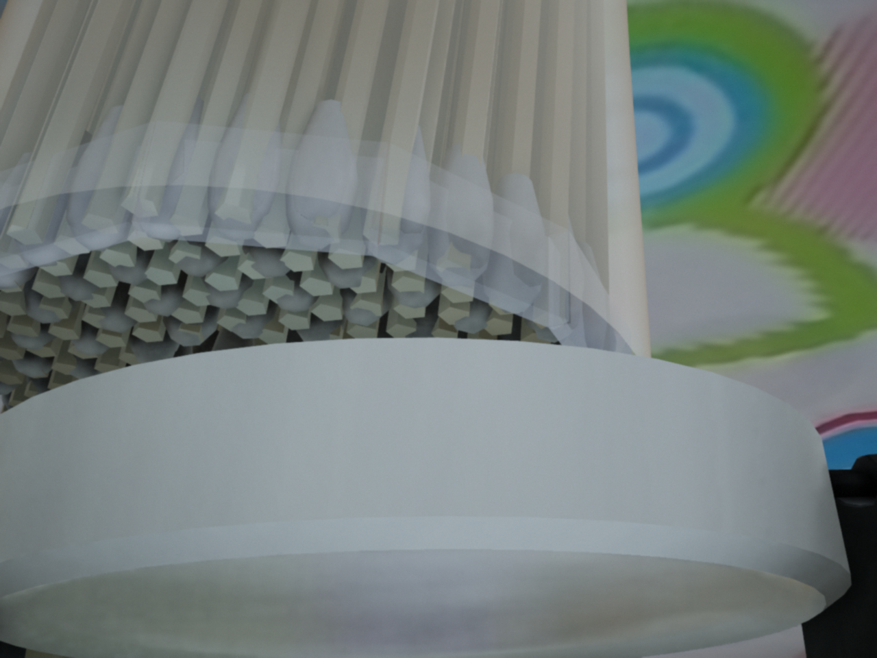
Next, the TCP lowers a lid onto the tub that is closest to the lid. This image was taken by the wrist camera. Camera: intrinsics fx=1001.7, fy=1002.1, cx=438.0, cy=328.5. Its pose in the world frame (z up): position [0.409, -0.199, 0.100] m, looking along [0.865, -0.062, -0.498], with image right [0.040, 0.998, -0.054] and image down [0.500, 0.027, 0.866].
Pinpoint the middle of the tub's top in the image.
(286, 424)
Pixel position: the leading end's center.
(404, 496)
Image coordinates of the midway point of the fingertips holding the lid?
(409, 523)
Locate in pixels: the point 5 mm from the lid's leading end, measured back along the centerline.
(406, 569)
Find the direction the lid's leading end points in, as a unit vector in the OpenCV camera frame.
[-0.03, -0.91, 0.41]
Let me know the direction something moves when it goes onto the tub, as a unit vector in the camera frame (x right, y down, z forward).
[0.05, -0.87, 0.50]
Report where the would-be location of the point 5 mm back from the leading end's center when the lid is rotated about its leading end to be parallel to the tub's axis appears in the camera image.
(399, 567)
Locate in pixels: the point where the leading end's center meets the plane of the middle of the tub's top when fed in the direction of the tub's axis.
(410, 417)
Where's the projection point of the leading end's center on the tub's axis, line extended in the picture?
(275, 500)
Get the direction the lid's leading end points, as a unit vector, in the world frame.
[-0.10, -0.08, -0.99]
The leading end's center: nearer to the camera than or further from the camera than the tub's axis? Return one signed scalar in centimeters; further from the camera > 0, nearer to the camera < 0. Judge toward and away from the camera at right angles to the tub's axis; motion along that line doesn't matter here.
-0.34
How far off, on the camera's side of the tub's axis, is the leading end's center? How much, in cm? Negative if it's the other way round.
0.34
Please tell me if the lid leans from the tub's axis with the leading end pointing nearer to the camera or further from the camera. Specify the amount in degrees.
4.9 deg nearer
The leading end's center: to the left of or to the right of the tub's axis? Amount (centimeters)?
0.90 cm right
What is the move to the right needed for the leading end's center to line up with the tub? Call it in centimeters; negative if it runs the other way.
-0.90
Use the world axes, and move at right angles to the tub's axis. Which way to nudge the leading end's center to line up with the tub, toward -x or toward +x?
+x
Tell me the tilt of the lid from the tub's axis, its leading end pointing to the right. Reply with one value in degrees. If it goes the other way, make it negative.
-5.5
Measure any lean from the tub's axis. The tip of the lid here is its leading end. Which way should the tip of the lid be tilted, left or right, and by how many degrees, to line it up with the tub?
Right, 5.5 degrees
